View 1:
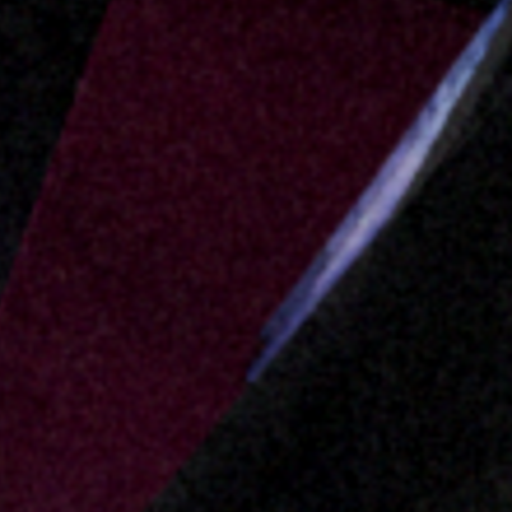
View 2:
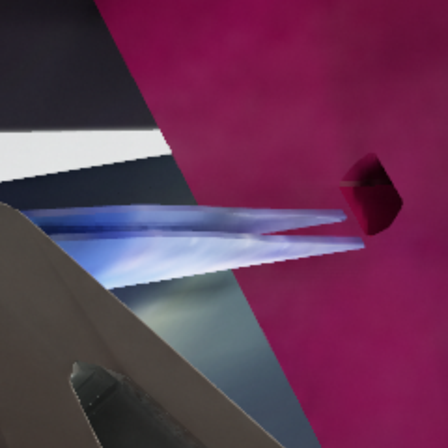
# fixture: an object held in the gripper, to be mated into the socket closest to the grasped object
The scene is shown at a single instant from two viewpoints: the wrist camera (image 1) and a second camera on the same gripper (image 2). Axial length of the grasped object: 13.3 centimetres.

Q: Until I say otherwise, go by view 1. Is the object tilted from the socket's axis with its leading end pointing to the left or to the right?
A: left
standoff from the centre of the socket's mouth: 2.4 mm
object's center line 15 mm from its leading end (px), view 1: (345, 262)
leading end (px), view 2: (351, 229)
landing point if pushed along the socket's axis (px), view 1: (251, 377)

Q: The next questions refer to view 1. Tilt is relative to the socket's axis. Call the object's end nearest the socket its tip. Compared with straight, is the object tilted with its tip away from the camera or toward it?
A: It's tilted with its tip away from the camera.

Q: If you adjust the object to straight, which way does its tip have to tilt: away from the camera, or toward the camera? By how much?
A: Toward the camera, 9.5 degrees
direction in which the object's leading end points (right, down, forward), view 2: [0.45, 0.14, 0.88]
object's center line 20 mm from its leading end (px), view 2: (267, 236)
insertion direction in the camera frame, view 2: [0.70, 0.11, 0.71]
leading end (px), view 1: (258, 356)
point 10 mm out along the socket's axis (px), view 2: (306, 198)
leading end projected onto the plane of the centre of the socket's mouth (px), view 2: (366, 228)
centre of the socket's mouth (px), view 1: (291, 364)
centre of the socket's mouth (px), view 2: (371, 195)
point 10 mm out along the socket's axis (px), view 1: (321, 273)

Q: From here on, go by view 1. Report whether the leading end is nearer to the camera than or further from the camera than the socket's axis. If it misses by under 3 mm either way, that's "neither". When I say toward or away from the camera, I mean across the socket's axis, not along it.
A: neither

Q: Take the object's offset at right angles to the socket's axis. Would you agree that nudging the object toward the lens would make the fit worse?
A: Yes
